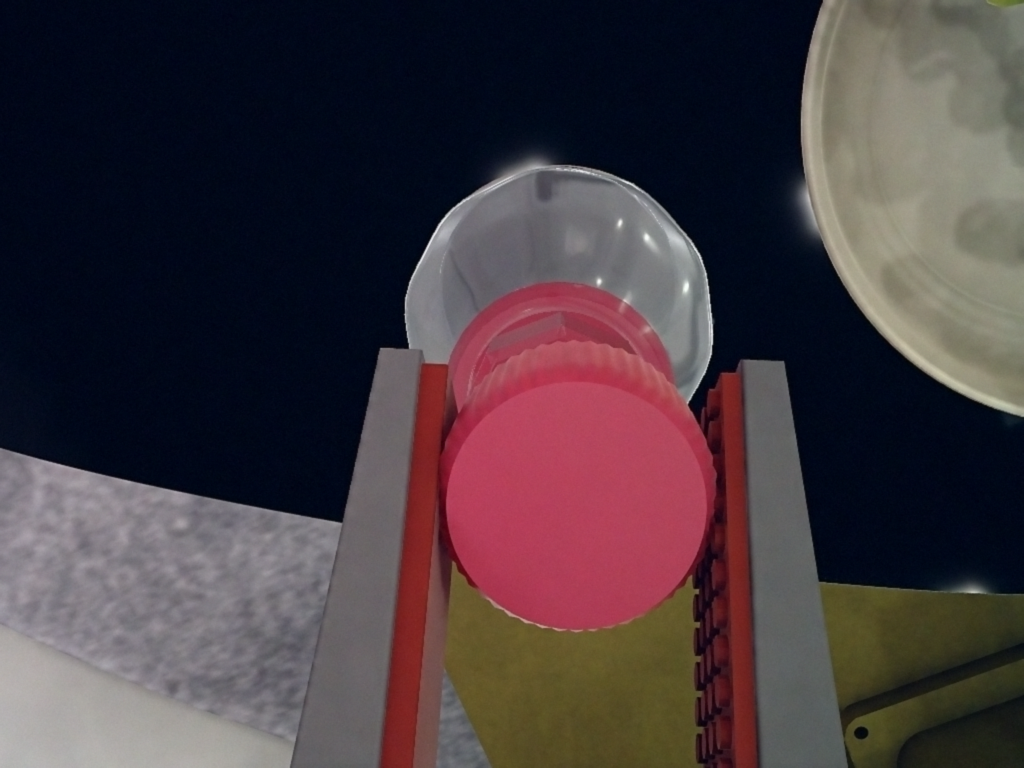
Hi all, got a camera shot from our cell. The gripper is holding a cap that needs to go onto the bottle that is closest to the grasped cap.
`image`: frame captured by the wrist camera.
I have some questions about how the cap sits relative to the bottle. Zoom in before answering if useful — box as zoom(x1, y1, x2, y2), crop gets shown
zoom(330, 190, 820, 680)
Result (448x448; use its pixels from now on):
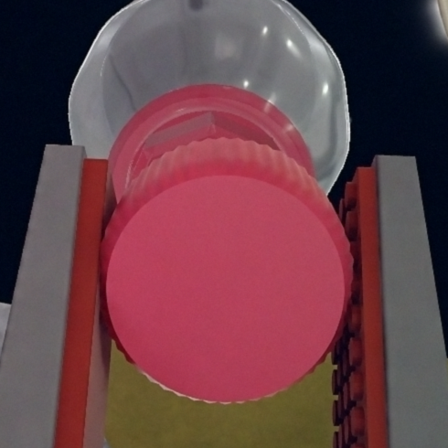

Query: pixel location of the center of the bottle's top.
[209, 217]

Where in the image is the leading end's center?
[223, 252]

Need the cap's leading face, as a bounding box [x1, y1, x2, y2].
[108, 136, 341, 361]

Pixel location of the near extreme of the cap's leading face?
[220, 136]

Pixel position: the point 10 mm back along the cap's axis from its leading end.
[224, 275]

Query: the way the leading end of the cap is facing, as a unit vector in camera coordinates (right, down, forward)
[0.06, -0.20, 0.98]

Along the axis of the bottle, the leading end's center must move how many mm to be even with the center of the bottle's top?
Unclear when looking along the axis: probably 0 to 11 mm. A look from the side would settle it.

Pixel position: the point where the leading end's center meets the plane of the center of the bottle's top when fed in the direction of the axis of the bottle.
[223, 244]

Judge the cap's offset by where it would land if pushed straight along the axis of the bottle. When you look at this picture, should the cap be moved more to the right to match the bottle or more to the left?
left

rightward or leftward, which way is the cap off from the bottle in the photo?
rightward

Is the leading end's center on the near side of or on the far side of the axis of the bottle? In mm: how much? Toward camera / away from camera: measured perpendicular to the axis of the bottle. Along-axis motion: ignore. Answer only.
4 mm to the far side

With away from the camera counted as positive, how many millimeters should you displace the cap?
-4 mm
